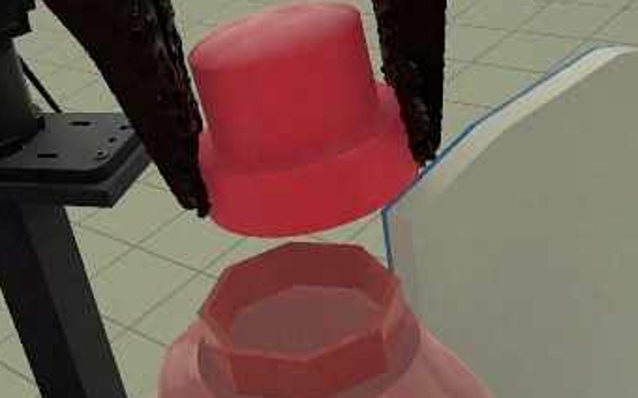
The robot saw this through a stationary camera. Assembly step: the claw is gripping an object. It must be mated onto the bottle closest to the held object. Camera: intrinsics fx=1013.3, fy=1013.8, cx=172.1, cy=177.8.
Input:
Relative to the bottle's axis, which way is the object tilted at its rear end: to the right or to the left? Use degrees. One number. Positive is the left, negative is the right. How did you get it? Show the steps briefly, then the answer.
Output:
Bottom at x=310, y=179
20 mm back along its center line: x=281, y=70
If it were straight, that would be at x=290, y=71
The difference has a component of 8.1 px to the left
At about 6.35 px/mm, that's 8.1 / 6.35 = 1.3 mm
Its rear end leans asin(1.3 / 20) = 4° that way, so its bottom points to the right
Final answer: 4

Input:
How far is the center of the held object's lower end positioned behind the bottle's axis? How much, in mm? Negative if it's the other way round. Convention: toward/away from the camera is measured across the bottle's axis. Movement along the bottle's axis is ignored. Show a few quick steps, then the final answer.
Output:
Bottom at x=310, y=179, bottle at x=297, y=295
Gap along the axis ≈ 5.9 mm
Pushed straight on, it lands at x=316, y=209
Its miss has a component of 81.3 px away from the viewer
Scale that way ≈ 3.47 px/mm
Offset = 81.3 / 3.47 = 23.4 mm
Final answer: 23.4

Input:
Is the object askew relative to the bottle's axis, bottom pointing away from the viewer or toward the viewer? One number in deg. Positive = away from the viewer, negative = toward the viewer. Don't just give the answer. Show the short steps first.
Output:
If it were straight, the object would be seen about 60° from end-on
It's seen about 64° from end-on
Its rear end leans 64 - 60 = 4° away from the viewer, so its bottom points toward the viewer
Final answer: -4

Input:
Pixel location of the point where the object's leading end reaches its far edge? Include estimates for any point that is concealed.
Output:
x=301, y=136

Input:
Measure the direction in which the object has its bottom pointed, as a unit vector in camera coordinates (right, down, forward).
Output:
[0.29, 0.87, 0.40]

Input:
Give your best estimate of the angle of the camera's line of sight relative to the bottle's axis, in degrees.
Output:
54
